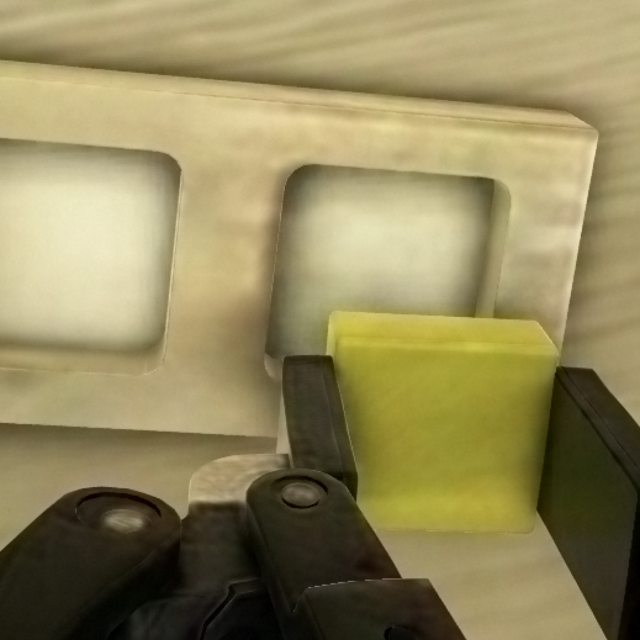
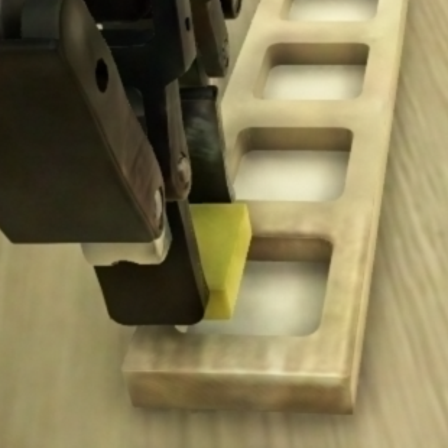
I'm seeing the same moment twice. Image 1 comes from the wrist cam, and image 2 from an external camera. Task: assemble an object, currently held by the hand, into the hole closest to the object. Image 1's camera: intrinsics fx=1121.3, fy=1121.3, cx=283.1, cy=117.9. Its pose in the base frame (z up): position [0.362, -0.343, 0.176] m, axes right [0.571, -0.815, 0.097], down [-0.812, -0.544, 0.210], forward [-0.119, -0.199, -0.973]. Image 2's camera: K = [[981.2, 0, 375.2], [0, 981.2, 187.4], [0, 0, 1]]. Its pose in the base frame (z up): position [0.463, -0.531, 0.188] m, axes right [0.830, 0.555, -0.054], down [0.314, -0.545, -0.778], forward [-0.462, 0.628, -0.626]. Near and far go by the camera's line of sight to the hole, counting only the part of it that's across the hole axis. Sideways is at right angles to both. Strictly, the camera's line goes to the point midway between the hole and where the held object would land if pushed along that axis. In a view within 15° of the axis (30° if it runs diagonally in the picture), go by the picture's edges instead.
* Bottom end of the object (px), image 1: [424, 404]
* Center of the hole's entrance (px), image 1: [387, 283]
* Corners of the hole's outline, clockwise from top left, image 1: [286, 160], [516, 180], [481, 398], [260, 384]
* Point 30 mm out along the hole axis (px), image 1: [430, 365]
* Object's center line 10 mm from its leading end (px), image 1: [437, 437]
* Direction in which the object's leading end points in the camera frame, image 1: [-0.06, -0.21, 0.97]
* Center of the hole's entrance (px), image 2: [257, 282]
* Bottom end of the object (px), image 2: [183, 276]
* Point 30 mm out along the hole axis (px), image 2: [240, 191]
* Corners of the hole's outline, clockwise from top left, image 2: [203, 234], [335, 237], [317, 336], [170, 332]
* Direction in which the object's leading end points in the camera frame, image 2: [0.06, 0.80, 0.60]
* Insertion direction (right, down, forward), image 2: [0.05, 0.78, 0.63]
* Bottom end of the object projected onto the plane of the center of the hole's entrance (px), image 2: [189, 299]
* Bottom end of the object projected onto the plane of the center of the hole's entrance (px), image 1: [413, 382]

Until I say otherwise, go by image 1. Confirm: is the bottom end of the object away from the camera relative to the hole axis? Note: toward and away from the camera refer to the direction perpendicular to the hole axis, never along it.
Yes

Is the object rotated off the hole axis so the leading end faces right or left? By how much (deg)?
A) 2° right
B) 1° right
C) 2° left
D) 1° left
A

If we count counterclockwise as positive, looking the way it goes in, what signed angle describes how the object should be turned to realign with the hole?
-2°

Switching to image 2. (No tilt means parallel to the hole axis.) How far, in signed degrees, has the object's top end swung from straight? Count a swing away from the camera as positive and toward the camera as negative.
+2°

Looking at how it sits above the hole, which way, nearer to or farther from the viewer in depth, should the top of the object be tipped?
Toward the viewer
